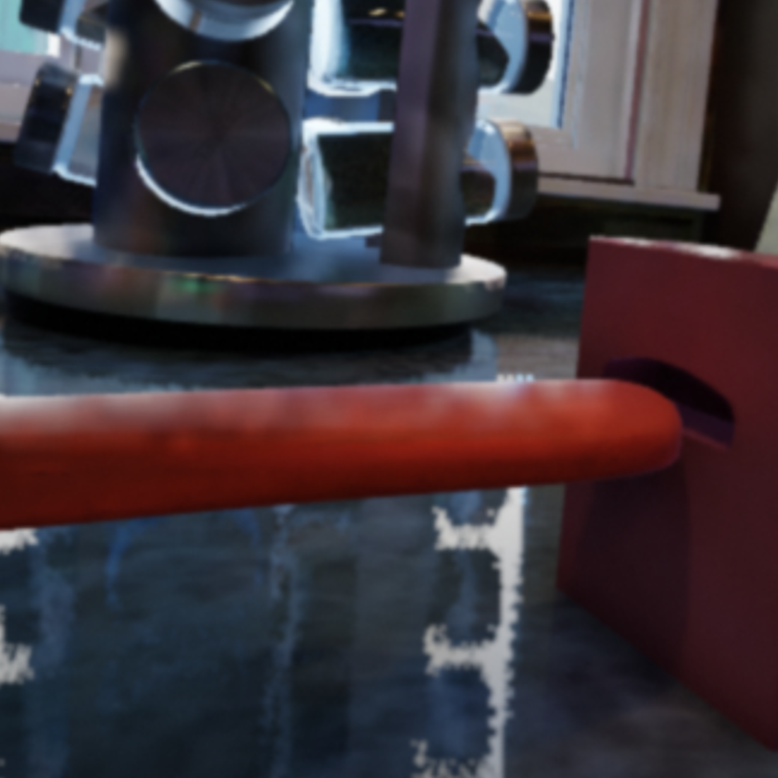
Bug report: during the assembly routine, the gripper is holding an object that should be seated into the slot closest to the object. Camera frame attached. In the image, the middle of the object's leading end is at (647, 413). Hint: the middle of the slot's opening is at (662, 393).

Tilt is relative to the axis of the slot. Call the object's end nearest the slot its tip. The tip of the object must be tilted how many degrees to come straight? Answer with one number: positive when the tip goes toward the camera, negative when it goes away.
+5°

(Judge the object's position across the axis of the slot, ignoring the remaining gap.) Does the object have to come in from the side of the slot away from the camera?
Yes

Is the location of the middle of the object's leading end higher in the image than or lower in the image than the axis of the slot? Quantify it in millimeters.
2.2 mm lower

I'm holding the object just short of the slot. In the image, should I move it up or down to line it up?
up
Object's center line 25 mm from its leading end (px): (490, 424)
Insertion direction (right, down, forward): [0.81, 0.04, 0.59]
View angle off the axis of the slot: 45°
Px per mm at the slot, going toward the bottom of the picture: 8.2
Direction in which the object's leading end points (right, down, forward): [0.76, 0.09, 0.65]
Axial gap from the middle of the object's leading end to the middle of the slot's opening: 1.2 mm
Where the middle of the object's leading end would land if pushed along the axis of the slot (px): (654, 412)
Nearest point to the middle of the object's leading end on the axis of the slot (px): (655, 394)
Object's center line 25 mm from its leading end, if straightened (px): (478, 433)
